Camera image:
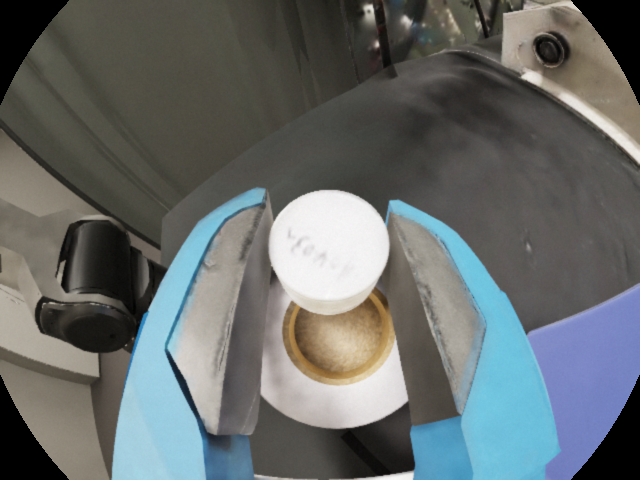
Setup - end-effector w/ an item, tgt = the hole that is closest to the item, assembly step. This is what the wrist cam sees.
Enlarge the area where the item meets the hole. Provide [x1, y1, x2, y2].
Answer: [120, 70, 450, 400]
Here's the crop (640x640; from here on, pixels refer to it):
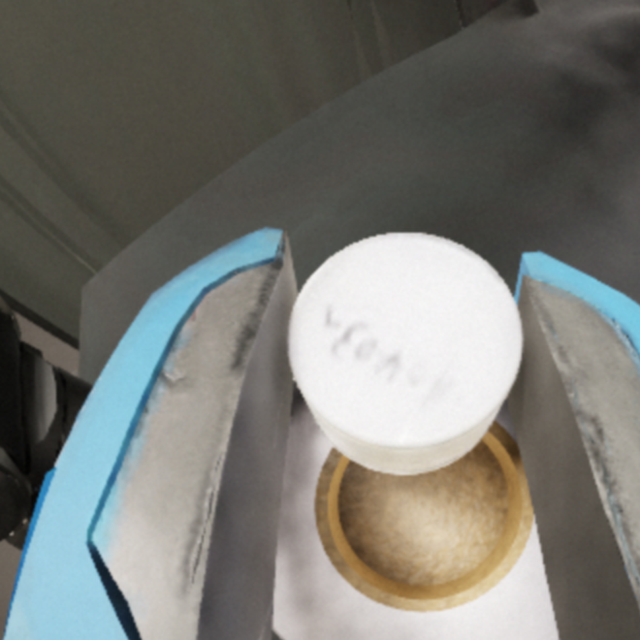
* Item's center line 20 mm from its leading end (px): x=404, y=337
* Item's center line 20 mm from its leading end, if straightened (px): x=403, y=349
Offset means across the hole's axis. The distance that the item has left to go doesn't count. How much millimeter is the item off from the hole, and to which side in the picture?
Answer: 4.2 mm to the left
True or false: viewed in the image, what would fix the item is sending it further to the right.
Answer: True
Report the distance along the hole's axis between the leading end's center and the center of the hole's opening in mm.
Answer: Can't tell exactly from nearly end-on: about 1 to 12 mm. A side view would settle it.
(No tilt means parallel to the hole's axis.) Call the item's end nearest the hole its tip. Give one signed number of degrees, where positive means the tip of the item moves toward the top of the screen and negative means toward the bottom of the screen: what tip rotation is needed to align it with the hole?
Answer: 6
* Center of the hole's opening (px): x=425, y=505
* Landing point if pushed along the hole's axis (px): x=404, y=382
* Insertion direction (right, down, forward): [0.05, 0.32, 0.95]
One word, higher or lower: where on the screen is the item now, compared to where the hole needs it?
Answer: higher
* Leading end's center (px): x=404, y=376
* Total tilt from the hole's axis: 6°
